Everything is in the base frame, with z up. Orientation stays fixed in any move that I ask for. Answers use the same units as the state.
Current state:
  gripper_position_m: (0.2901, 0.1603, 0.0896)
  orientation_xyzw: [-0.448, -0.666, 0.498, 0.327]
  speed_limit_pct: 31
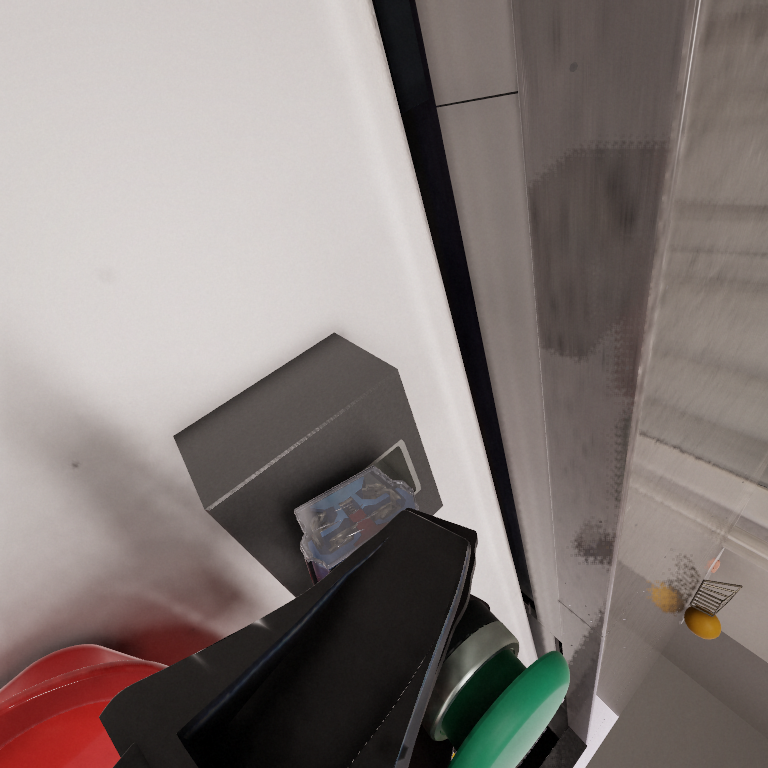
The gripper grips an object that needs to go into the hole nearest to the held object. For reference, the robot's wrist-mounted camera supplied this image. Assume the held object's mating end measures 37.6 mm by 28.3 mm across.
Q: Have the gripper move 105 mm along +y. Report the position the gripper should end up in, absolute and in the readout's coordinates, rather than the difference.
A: (0.2901, 0.2653, 0.0896)
